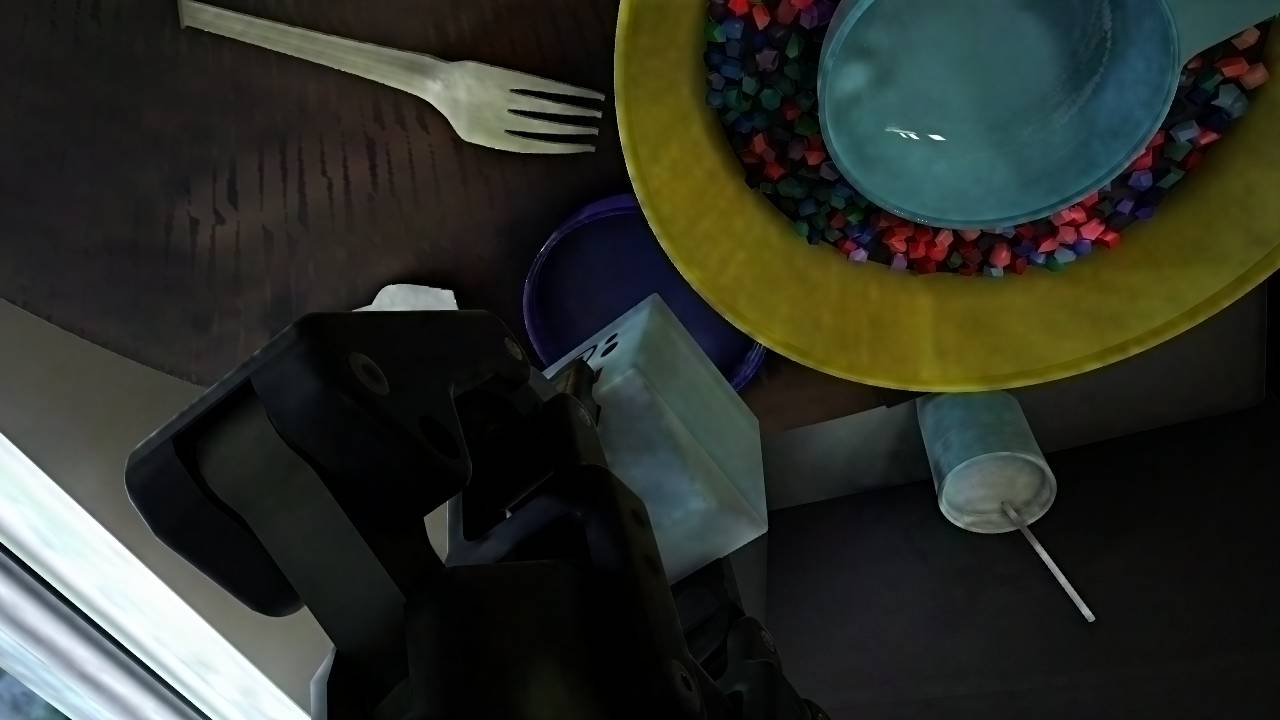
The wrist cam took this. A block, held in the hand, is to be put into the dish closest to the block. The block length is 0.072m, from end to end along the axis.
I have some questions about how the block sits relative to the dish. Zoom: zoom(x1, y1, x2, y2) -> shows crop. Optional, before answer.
zoom(290, 0, 990, 700)
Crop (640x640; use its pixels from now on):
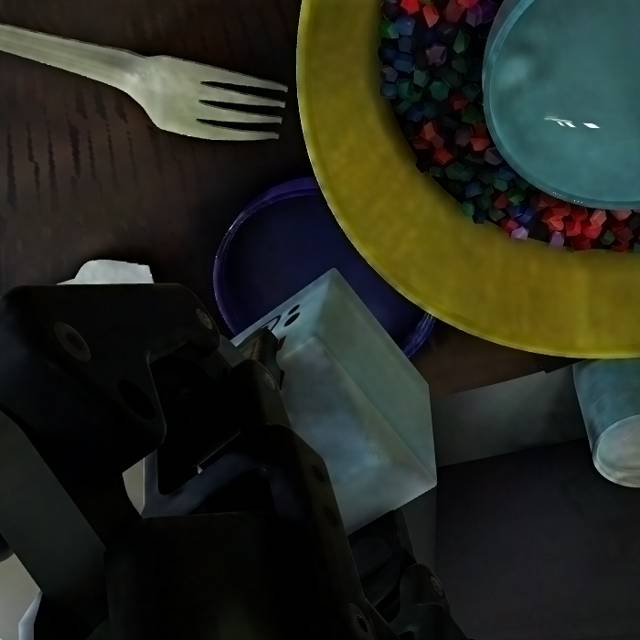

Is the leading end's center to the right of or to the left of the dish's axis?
Right

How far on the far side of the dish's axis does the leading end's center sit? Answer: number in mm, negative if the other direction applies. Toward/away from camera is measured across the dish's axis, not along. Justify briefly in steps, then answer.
Leading end at [317, 369], dish at [324, 294]
Gap along the axis ≈ 68.7 mm
Pushed straight in, it lands at [344, 261]
Its miss has a component of 37.5 px to the near side
Scale that way ≈ 2.14 px/mm
Offset = 37.5 / 2.14 = 17.5 mm
Final answer: -17.5

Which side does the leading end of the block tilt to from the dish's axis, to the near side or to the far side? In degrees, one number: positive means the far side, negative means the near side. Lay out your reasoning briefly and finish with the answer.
Leading end at [317, 369]
30 mm back along its center line: [305, 414]
If it were straight, that would be at [301, 436]
The difference has a component of 20.1 px to the near side
At about 2.64 px/mm, that's 20.1 / 2.64 = 7.6 mm
Its tail end leans asin(7.6 / 30) = 15° that way, so its leading end points to the far side
Final answer: +15

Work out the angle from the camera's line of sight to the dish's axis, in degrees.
33°

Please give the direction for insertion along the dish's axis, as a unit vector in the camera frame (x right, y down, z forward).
[0.15, -0.57, 0.81]

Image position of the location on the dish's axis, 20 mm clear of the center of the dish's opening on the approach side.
[316, 322]
